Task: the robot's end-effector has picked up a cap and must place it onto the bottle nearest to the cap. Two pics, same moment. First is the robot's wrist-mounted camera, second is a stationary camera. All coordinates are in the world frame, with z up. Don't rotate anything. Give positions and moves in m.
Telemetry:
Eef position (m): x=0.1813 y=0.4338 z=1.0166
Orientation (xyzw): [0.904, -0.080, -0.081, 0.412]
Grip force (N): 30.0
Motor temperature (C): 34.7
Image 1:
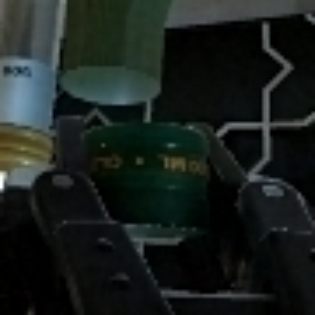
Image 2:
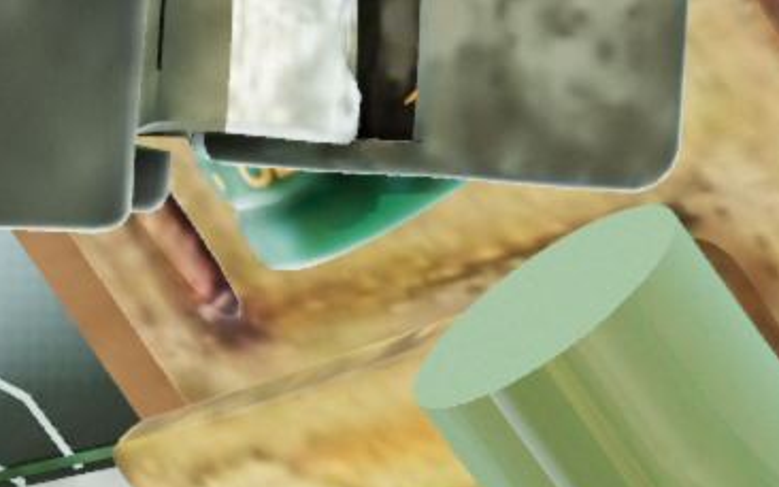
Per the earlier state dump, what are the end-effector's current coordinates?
x=0.1813 y=0.4338 z=1.0166
